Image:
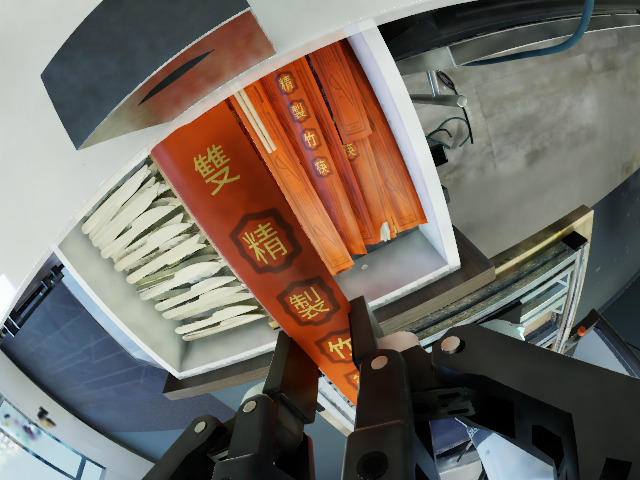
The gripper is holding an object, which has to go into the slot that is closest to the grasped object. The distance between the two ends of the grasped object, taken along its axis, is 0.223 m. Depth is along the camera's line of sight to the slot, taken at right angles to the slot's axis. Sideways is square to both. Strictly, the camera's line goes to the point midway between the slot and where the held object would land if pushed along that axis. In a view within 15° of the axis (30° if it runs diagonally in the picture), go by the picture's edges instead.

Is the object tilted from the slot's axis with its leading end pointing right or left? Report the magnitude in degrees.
0°

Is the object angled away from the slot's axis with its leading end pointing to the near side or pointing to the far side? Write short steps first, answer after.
If it were straight, the object would be seen about 82° from end-on
It's seen about 79° from end-on
Its tail end leans 82 - 79 = 3° to the near side, so its leading end points to the far side
Final answer: Far side
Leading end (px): (182, 124)
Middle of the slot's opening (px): (173, 77)
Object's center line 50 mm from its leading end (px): (273, 261)
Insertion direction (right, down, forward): [-0.45, -0.77, -0.45]
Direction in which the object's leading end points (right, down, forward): [-0.47, -0.78, -0.41]
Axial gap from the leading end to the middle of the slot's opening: 15.0 mm
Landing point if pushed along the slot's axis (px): (158, 82)
